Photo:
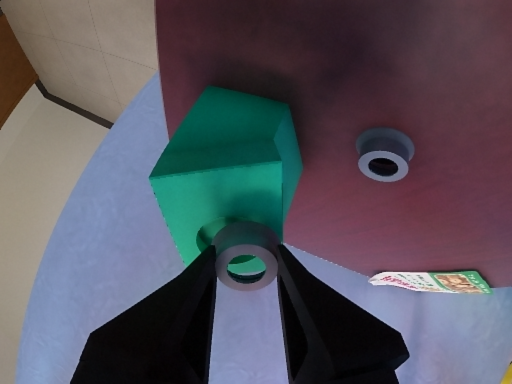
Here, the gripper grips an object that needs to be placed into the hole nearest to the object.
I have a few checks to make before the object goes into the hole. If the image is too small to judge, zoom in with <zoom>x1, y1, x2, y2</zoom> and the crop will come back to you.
<zoom>180, 130, 350, 300</zoom>
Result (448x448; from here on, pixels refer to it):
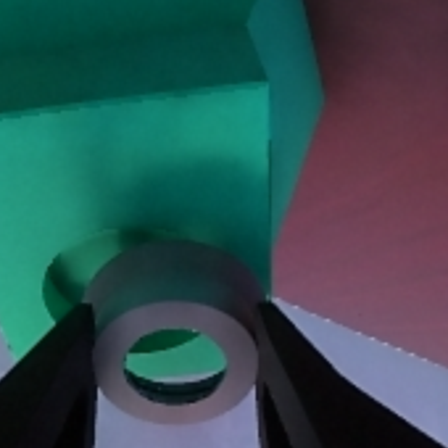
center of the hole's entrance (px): (135, 297)
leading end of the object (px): (175, 319)
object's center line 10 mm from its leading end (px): (175, 351)
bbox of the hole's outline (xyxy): [42, 227, 228, 353]
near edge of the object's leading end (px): (174, 238)
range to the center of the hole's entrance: 13.1 cm
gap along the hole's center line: 6.3 mm
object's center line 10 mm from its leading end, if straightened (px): (178, 358)
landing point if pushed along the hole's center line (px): (173, 297)

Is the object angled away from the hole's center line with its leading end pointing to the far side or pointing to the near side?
far side

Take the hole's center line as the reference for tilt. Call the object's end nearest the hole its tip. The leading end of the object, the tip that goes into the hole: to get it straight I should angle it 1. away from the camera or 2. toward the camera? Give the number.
2

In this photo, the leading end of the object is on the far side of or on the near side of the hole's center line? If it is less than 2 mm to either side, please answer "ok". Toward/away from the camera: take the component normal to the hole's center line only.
ok

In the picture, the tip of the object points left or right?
right

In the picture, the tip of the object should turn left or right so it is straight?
left

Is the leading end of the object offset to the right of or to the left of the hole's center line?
right

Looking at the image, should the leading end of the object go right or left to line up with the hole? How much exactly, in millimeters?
8.0 mm left
